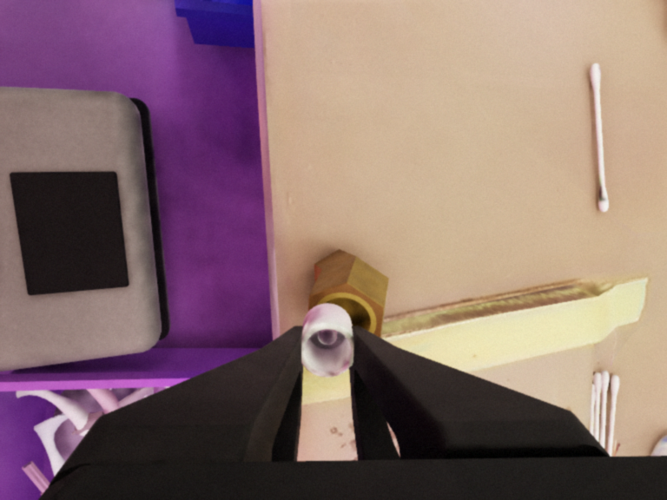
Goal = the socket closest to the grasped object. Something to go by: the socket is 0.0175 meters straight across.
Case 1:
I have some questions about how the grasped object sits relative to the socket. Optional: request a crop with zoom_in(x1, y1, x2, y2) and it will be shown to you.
zoom_in(250, 260, 380, 390)
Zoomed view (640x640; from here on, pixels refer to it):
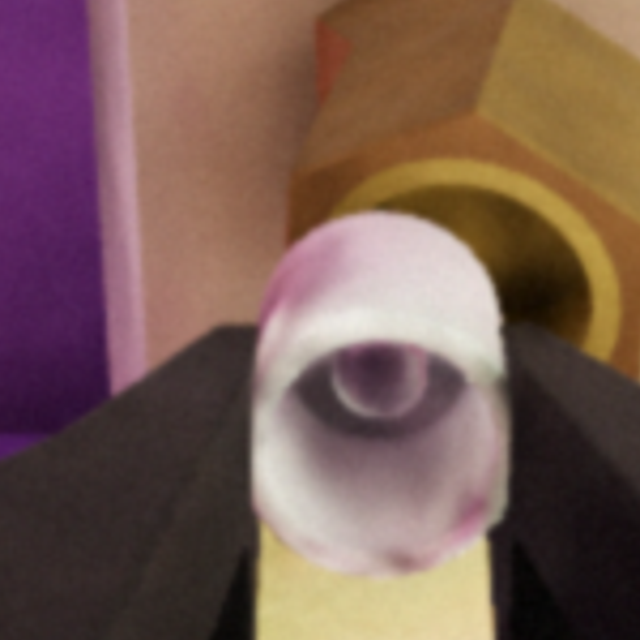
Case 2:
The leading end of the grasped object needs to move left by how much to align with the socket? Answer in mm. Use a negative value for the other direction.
-4.8
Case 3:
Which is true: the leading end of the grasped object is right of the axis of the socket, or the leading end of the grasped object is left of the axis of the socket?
Left
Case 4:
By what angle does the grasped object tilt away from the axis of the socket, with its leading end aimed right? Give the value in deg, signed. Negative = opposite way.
-9
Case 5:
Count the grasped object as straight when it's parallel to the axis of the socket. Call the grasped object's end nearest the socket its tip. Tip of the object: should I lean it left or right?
Right.
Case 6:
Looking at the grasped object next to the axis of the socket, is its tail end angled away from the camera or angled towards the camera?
Towards
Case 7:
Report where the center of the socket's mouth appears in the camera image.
[463, 296]
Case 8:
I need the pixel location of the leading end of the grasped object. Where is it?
[379, 323]
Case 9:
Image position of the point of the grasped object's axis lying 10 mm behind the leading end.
[380, 391]
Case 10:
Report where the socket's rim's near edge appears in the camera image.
[500, 192]
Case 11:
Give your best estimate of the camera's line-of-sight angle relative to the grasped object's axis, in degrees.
24°
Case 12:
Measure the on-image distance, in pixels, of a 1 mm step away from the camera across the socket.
12.2
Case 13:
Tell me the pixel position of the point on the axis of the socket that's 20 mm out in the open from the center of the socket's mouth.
[402, 492]
